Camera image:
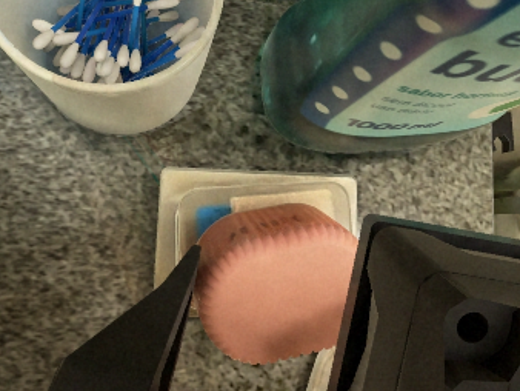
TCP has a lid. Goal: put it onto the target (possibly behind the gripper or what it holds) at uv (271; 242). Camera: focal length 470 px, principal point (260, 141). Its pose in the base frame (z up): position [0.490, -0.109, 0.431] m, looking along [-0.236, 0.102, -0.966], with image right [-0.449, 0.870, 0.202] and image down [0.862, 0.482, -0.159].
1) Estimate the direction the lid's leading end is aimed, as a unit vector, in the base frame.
[-0.13, -0.09, -0.99]
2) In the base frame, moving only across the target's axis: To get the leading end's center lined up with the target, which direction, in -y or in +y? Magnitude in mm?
-y, 2.1 mm
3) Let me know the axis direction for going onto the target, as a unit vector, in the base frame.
[0.00, 0.00, -1.00]
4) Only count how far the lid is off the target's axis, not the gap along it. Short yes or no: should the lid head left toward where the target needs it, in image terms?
No
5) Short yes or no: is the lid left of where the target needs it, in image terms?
Yes
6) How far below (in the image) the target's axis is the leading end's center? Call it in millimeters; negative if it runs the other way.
8.6
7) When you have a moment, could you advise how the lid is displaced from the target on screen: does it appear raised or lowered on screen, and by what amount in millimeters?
Lowered, 8.6 mm
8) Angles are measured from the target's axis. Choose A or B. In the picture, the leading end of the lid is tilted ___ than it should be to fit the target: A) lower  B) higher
B
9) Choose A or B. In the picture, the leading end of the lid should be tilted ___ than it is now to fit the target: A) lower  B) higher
A
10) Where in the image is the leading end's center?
(268, 264)
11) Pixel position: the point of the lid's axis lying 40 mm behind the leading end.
(296, 294)
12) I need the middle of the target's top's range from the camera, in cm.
20.9 cm
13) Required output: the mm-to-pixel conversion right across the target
2.2
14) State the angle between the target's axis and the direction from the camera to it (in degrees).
13 degrees
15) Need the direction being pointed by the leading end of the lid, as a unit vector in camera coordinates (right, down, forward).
[-0.22, 0.00, 0.98]
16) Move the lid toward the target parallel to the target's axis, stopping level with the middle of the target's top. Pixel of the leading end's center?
(266, 263)
